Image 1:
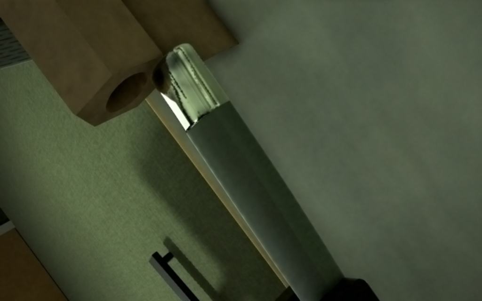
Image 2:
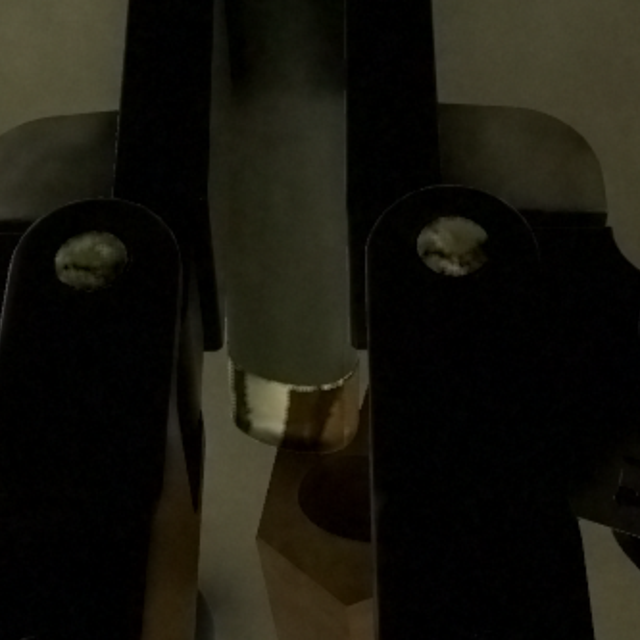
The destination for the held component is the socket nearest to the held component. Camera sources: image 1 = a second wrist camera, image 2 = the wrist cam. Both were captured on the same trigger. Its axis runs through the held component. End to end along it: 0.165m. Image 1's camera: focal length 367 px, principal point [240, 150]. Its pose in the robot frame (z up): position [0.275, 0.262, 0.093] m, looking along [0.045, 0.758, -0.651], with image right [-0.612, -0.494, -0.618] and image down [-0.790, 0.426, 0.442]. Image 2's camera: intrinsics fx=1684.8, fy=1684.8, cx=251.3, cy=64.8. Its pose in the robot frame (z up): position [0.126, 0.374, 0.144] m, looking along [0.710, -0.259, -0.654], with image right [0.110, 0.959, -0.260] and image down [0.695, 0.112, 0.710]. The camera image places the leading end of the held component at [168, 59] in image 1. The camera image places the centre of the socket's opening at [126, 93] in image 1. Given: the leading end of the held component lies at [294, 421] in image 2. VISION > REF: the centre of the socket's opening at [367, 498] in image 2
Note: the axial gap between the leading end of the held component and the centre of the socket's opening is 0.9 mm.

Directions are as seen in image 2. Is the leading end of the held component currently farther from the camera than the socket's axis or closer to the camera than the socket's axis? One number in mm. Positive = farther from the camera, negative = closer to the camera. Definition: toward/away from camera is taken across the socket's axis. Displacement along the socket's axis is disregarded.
11.5

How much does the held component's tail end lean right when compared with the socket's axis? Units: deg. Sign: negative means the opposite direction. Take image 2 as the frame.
4

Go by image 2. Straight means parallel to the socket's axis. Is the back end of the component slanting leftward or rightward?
It slants rightward.

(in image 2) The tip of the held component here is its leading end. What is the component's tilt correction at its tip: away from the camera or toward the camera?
The tip needs 3° toward the camera.

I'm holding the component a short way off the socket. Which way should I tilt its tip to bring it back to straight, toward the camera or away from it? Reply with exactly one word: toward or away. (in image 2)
toward

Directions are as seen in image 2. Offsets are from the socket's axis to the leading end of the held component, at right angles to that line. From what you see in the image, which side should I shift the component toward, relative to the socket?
The right

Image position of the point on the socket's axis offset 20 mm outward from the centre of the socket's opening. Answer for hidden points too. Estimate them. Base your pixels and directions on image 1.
[174, 155]

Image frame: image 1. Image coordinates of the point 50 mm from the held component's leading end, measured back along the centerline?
[282, 230]

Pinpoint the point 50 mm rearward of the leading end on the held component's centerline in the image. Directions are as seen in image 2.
[289, 171]

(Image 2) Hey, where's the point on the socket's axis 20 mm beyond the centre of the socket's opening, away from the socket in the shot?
[356, 406]

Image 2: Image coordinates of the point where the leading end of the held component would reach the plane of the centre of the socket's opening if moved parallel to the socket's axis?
[294, 425]

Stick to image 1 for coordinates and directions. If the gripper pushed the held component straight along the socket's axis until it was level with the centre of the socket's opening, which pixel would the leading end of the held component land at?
[165, 57]
